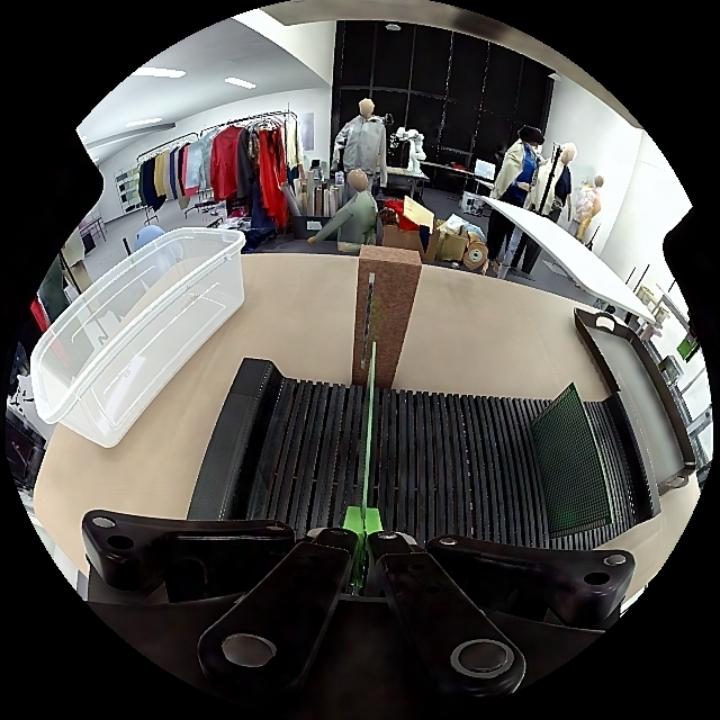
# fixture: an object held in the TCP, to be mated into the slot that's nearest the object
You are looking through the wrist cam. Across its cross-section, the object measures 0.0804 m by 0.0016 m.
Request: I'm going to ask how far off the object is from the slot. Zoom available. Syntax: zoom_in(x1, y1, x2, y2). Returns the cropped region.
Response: zoom_in(190, 190, 560, 560)
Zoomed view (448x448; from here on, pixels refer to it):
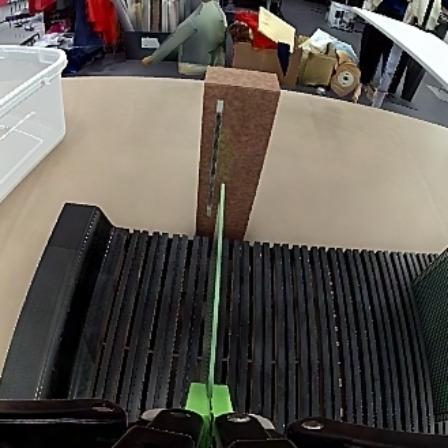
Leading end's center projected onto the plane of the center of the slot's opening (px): [218, 192]
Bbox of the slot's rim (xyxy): [207, 112, 221, 209]
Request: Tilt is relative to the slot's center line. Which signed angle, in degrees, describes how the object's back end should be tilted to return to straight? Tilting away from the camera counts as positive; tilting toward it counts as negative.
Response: +2.9°
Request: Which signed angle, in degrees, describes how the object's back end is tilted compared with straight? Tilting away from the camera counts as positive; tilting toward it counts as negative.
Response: -2.9°
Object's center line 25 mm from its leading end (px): [213, 267]
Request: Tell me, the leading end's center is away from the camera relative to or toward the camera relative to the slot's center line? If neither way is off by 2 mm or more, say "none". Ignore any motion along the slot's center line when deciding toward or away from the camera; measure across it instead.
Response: Away
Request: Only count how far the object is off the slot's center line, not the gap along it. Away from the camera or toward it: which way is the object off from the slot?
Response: away
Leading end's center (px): [215, 232]
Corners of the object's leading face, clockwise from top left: [221, 183], [224, 183], [211, 267], [209, 267]
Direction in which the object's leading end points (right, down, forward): [0.07, -0.72, 0.69]
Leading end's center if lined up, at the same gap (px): [209, 208]
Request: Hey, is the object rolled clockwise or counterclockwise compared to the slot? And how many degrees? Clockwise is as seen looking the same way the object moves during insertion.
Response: 0.4° clockwise
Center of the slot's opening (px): [213, 167]
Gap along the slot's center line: 3.32 cm
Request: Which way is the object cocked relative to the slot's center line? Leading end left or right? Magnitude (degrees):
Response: 0.4° left
